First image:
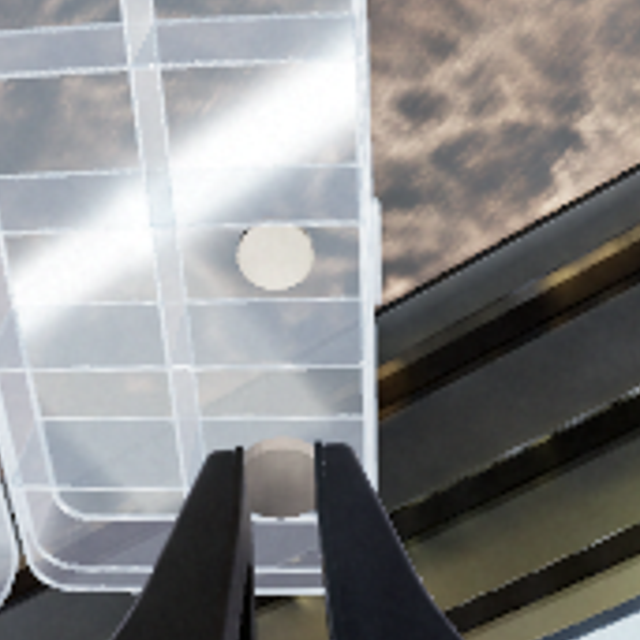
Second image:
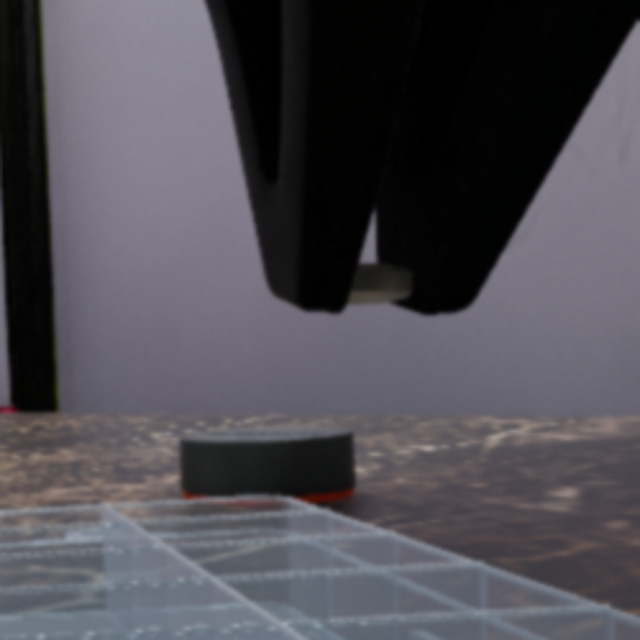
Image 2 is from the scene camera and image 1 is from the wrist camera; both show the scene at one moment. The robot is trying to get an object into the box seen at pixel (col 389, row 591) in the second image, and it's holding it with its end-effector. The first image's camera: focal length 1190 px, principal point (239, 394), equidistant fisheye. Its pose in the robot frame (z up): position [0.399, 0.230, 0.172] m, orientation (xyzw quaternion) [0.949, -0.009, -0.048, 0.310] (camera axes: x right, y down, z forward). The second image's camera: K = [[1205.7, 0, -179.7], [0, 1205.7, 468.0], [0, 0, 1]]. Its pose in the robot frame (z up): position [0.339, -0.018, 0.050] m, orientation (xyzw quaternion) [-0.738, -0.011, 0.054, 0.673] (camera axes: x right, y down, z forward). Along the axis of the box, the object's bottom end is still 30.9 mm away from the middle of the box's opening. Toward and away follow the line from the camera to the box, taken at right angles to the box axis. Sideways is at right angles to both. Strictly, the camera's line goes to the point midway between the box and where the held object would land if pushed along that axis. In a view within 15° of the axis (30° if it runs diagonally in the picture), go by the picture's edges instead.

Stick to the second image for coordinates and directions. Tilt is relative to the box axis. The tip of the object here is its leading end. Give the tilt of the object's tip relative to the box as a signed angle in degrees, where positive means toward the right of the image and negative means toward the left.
-5°
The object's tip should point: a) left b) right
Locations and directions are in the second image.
b
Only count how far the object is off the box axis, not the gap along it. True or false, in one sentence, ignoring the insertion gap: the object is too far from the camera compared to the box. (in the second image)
True, it is too far from the camera.
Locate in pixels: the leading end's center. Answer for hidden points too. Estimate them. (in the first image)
(281, 466)
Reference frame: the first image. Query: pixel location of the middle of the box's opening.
(272, 430)
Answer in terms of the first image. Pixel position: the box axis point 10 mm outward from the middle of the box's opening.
(268, 470)
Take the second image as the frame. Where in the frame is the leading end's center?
(357, 304)
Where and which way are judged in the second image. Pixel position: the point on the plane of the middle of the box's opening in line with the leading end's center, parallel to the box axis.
(364, 561)
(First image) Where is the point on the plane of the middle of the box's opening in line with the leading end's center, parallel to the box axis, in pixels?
(292, 336)
